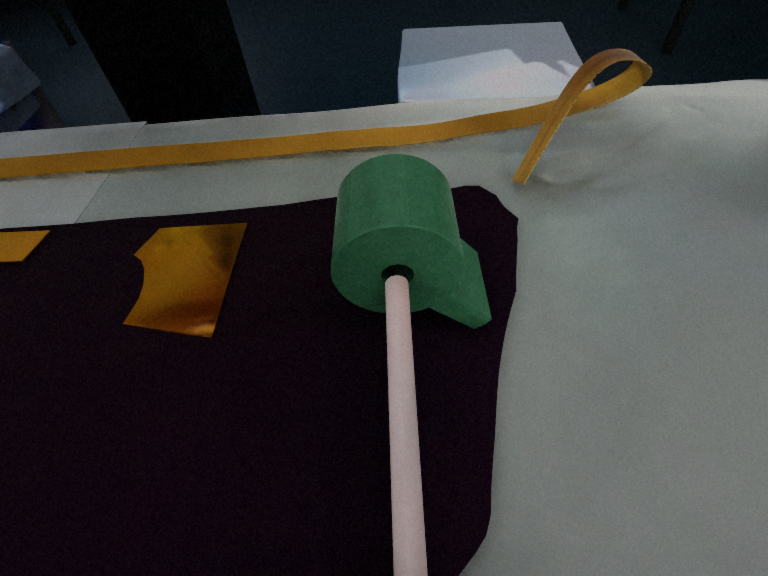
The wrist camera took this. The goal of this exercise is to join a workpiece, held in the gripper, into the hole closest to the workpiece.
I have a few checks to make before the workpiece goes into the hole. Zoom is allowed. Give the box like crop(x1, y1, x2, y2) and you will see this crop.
crop(340, 230, 440, 330)
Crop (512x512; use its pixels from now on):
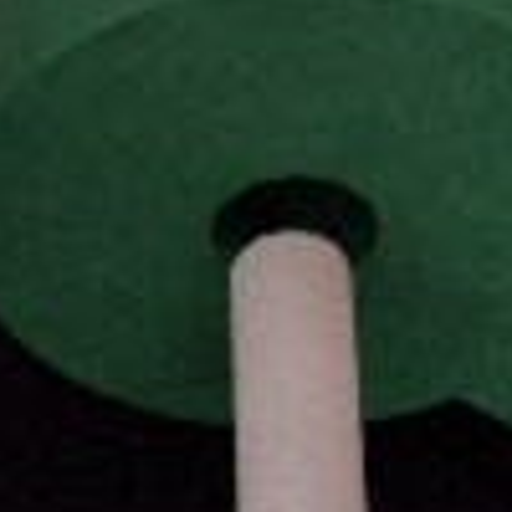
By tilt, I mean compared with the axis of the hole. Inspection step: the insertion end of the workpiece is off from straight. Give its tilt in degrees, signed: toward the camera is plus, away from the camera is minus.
7°
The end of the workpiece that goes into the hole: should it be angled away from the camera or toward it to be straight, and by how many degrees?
Away from the camera, 7°
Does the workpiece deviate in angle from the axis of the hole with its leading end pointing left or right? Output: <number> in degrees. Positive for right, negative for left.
0
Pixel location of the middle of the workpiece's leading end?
x=289, y=258
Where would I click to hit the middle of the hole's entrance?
x=295, y=233
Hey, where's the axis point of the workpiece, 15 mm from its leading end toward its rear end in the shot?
x=298, y=440
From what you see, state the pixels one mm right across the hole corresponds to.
13.7
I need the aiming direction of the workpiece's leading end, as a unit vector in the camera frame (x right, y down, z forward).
[-0.02, -0.84, 0.54]
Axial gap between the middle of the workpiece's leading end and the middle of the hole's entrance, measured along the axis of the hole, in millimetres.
2.3 mm
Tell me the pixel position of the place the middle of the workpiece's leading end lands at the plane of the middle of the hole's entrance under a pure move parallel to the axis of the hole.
x=288, y=234
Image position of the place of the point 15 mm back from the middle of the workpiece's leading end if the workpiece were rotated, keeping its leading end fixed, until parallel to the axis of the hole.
x=297, y=427
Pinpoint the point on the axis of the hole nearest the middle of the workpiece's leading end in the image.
x=296, y=257
